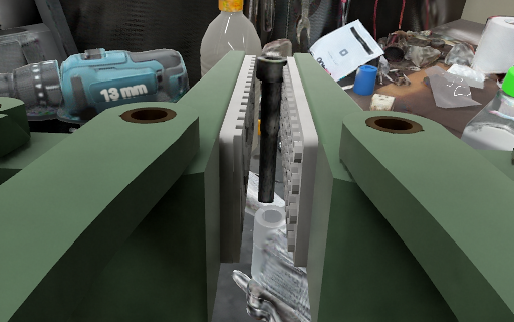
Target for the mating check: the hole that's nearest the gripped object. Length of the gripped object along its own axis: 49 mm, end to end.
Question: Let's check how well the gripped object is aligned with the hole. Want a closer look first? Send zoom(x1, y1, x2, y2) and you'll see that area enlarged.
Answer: zoom(190, 110, 330, 250)
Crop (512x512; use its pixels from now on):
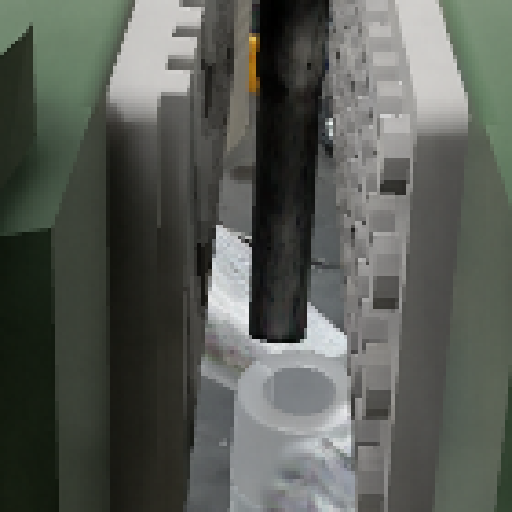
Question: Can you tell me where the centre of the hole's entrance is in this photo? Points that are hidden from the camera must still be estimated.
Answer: (300, 389)
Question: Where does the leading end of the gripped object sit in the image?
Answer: (276, 337)
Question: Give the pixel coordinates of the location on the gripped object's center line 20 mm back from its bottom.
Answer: (286, 148)
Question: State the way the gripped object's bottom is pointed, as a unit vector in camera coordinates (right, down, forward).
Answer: [-0.03, 0.86, 0.51]
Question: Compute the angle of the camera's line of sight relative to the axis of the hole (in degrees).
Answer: 48
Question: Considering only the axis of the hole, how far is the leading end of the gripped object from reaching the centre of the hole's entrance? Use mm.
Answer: 3.6 mm
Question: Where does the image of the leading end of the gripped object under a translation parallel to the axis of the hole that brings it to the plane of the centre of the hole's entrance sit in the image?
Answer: (274, 367)
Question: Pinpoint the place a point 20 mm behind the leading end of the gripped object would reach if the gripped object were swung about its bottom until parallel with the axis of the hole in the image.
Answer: (289, 156)
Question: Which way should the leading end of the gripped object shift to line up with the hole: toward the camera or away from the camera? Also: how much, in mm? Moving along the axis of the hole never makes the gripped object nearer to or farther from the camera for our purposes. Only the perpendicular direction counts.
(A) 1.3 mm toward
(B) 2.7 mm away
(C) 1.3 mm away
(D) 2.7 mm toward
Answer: D
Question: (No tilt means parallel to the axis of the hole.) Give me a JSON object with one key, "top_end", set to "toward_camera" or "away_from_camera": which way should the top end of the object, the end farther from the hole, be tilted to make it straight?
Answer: {"top_end": "toward_camera"}
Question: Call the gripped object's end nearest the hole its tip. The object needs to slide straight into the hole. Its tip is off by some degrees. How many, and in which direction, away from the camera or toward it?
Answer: 4 degrees, toward the camera.
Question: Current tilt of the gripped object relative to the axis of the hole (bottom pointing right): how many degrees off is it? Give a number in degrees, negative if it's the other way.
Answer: 1
